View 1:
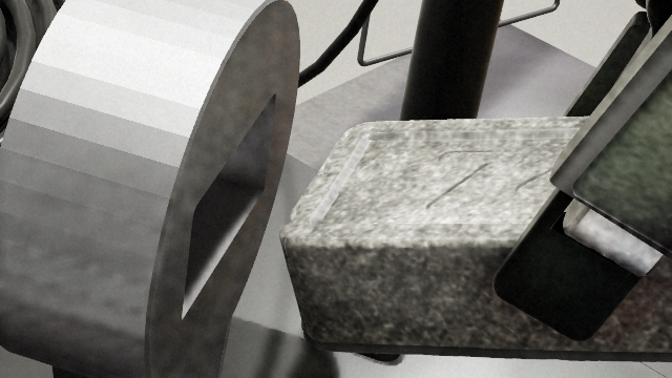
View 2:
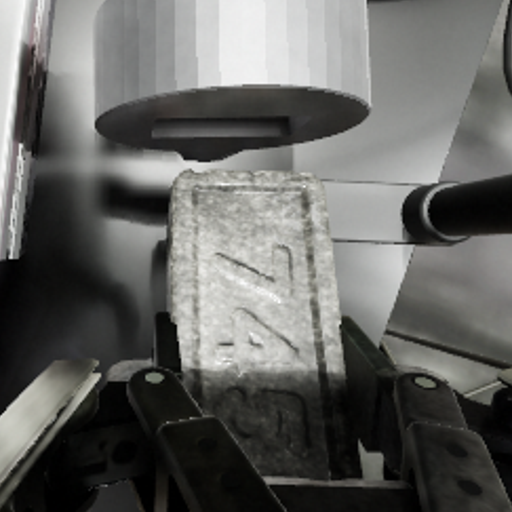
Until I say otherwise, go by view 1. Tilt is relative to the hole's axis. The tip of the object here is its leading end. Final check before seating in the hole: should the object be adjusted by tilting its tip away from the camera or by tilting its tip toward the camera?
It should be adjusted by tilting its tip 15.1° toward the camera.
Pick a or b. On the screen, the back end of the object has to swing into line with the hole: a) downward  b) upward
a
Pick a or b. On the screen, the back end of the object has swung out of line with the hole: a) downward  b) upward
b
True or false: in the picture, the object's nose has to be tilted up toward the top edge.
True
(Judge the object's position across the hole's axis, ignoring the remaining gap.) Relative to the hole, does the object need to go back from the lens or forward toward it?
Forward toward the lens, 7.0 mm.
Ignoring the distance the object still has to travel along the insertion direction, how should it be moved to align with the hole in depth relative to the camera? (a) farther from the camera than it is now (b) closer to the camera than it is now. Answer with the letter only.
b
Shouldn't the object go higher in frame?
Yes
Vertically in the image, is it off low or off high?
Low
